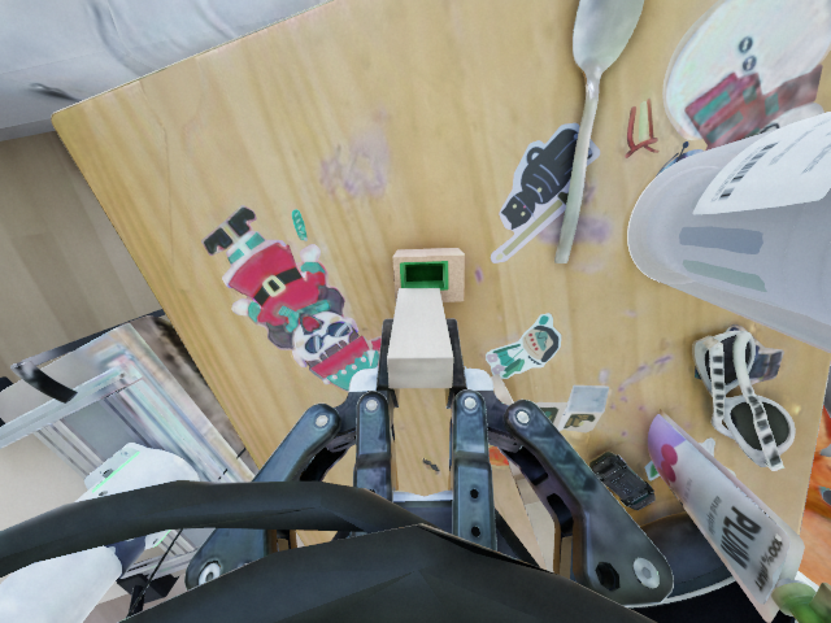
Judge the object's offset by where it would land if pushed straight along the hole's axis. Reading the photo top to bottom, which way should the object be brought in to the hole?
Toward the top

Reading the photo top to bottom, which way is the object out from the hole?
Toward the bottom

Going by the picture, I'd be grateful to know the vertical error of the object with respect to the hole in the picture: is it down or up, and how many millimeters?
Down, 13 mm

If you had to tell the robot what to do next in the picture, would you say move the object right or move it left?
I'd say move it right.

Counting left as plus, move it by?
-3 mm

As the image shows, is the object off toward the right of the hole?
No

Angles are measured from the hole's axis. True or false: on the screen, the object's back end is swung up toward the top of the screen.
False

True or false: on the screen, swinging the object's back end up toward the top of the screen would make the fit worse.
False

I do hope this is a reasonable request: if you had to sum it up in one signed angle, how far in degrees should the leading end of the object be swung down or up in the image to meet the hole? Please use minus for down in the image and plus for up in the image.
-6°
